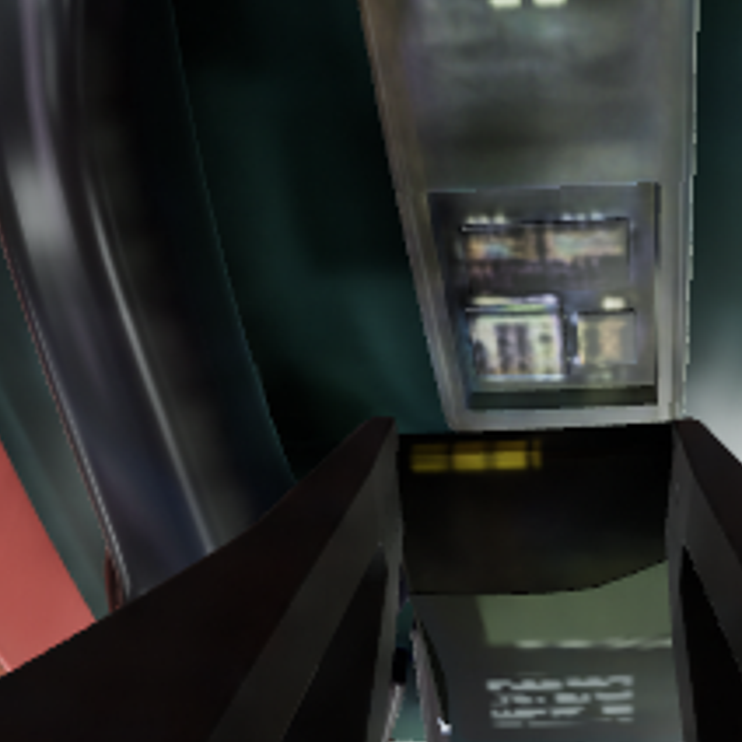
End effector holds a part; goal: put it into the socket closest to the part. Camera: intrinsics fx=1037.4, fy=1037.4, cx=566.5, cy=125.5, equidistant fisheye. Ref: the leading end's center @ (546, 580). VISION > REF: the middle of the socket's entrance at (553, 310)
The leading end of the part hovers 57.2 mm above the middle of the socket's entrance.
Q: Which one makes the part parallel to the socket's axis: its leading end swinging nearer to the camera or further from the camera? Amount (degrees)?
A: 14° nearer

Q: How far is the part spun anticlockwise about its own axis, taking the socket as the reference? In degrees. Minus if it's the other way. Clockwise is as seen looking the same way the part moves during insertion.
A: 0

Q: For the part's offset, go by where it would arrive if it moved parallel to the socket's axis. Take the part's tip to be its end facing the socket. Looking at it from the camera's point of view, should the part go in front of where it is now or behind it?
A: behind

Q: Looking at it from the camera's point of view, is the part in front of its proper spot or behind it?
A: front

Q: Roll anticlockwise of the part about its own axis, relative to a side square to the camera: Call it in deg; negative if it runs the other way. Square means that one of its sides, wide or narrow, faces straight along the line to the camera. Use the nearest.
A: 5

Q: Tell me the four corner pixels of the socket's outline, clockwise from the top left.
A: (424, 192), (661, 181), (658, 405), (466, 412)

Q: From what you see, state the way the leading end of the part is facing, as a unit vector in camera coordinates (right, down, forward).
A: [-0.01, -0.38, 0.92]

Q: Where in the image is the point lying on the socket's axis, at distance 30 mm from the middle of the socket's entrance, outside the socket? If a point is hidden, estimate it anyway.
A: (553, 453)

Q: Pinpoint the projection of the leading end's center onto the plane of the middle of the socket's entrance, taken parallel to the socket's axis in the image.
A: (548, 271)

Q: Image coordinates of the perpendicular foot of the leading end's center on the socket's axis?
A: (552, 612)
